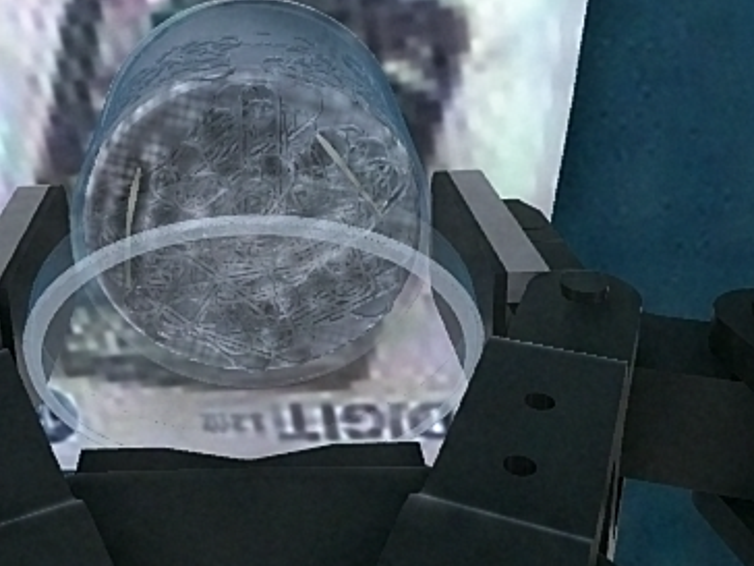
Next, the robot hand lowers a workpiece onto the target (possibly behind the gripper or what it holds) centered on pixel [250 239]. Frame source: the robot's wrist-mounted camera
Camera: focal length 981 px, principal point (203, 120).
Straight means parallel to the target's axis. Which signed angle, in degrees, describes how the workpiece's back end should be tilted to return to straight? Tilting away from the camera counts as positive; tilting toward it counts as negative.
-21°
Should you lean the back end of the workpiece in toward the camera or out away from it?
toward
